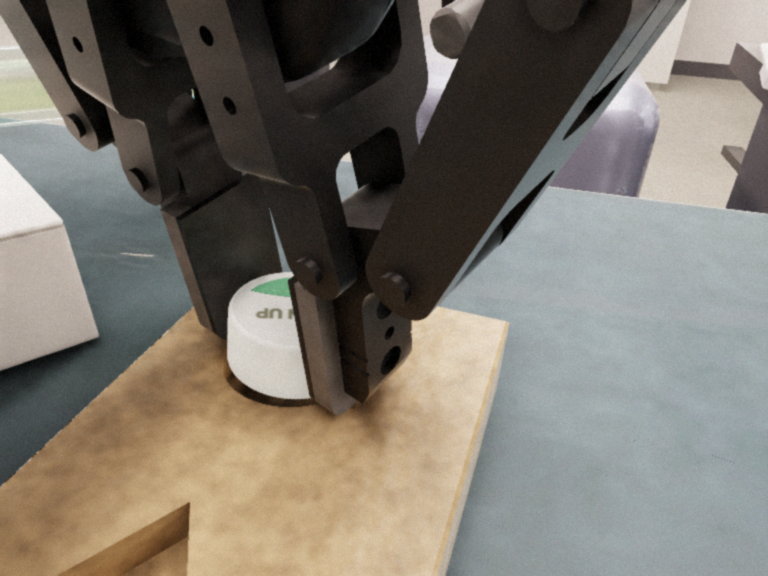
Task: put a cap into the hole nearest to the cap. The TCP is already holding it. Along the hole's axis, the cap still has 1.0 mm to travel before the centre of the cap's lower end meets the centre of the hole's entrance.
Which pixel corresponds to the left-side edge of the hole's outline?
(222, 361)
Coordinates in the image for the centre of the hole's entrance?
(294, 359)
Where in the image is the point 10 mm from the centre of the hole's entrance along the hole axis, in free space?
(293, 324)
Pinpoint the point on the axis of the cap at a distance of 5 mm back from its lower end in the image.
(295, 337)
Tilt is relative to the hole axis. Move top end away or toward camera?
away
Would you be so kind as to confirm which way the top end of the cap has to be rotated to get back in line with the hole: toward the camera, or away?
Away
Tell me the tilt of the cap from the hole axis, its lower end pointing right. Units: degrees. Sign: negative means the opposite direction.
-3.3
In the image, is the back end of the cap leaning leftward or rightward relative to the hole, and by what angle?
Rightward, 3.3°
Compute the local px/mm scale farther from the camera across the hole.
2.6
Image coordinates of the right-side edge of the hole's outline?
(364, 357)
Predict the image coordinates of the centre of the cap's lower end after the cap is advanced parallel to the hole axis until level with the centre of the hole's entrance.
(295, 357)
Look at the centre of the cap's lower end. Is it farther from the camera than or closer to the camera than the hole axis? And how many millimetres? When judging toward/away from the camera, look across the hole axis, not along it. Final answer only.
0.6 mm farther
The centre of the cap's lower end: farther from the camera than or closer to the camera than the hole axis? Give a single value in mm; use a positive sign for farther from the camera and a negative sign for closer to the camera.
0.6
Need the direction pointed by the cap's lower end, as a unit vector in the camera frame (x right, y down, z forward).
[-0.12, 0.83, 0.54]
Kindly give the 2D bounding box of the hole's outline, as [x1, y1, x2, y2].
[221, 319, 364, 406]
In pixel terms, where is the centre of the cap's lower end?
(294, 354)
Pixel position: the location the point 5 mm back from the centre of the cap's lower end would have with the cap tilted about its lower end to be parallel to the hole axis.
(294, 337)
